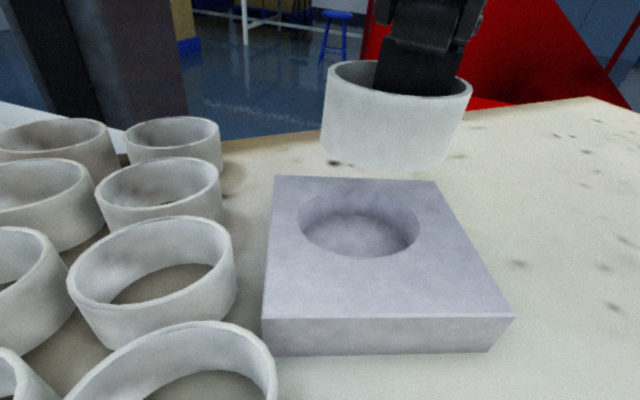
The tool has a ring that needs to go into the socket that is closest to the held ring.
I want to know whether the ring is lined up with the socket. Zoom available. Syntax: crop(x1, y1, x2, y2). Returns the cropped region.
crop(210, 0, 520, 310)
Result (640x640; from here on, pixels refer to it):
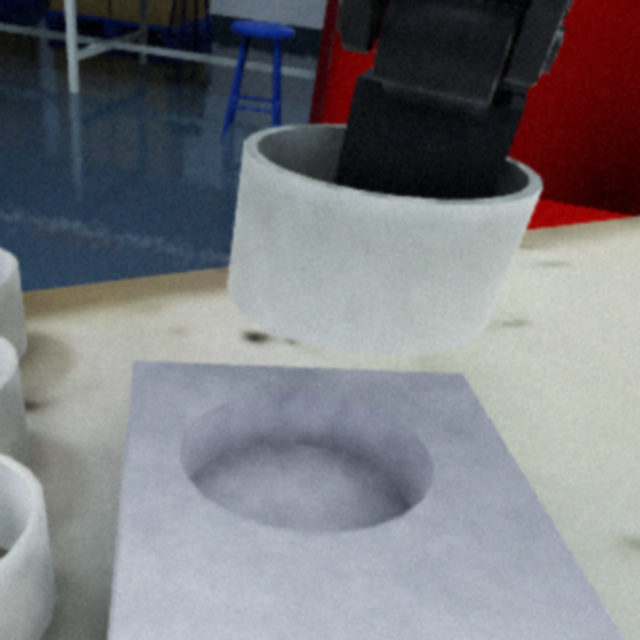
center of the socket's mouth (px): (308, 453)
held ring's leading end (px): (358, 298)
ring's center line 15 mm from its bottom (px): (387, 183)
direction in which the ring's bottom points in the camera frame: [-0.10, 0.79, 0.61]
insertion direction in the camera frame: [-0.09, 0.79, 0.61]
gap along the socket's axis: 20.4 mm
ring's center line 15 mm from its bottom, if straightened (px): (385, 183)
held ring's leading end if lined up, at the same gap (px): (335, 326)
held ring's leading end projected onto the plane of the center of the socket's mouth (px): (329, 421)

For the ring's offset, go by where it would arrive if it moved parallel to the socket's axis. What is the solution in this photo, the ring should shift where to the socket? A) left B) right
A

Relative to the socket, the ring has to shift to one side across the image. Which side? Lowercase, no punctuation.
left

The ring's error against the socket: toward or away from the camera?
Away

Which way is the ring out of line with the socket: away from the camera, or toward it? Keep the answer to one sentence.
It is out of line away from the camera.
